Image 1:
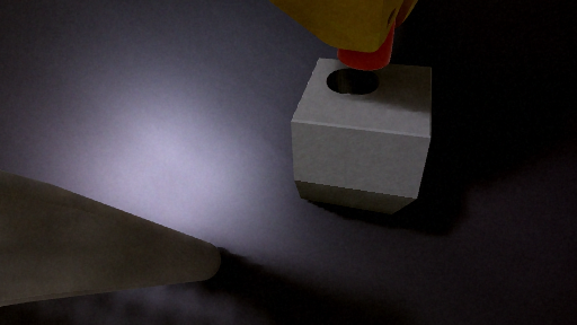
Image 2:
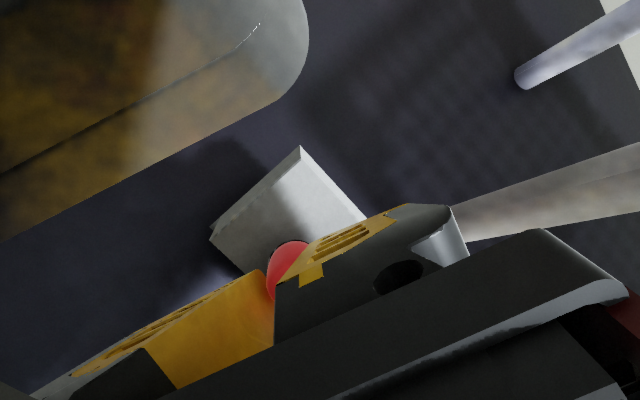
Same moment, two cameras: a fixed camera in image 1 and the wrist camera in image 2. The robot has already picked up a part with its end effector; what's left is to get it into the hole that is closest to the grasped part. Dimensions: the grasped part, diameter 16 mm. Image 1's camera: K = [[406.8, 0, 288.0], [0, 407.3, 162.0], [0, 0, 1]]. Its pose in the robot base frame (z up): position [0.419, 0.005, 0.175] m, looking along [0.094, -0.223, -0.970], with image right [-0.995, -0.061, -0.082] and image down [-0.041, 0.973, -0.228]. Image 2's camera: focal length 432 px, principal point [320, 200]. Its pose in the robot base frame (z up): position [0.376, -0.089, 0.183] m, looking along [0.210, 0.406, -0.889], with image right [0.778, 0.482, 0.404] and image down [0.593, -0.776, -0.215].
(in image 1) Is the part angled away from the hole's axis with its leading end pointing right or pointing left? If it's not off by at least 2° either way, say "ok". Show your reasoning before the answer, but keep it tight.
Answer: Leading end at [363, 57]
10 mm back along its center line: [368, 26]
If it were straight, that would be at [365, 26]
The difference has a component of 2.7 px right
At about 3.52 px/mm, that's 2.7 / 3.52 = 0.8 mm
Its back end leans asin(0.8 / 10) = 5° that way, so its leading end points left
=> Left
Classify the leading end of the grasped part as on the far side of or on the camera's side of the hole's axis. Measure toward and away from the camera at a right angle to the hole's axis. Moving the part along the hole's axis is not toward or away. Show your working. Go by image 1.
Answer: Image 1: leading end at [363, 57], hole at [352, 81]
Image 2: leading end at [296, 266], hole at [295, 265]
Let g be the gap along the axis, d the offset away from image 1's camera, and s the offset to the right in image 1
s ≈ 2.7 mm
In image 1 it looks 7.0 mm out along the axis: 0.87 g + 0.5 d - 0.01 s = 7.0
In image 2 it looks 0.4 mm across the axis (right is positive): -0.67 d - 0.74 s = 0.4
Solving: g = 10.1 mm, d = -3.6 mm
=> Camera's side
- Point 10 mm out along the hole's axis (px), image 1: [354, 52]
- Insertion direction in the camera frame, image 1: [0.05, 0.75, 0.66]
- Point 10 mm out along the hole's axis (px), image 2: [295, 279]
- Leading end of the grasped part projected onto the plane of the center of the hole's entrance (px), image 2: [296, 252]
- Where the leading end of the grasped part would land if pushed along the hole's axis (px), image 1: [360, 86]
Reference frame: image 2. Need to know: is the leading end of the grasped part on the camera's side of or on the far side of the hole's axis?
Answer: Camera's side
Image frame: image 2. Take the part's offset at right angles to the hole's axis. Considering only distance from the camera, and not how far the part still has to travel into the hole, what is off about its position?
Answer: It is too close to the camera
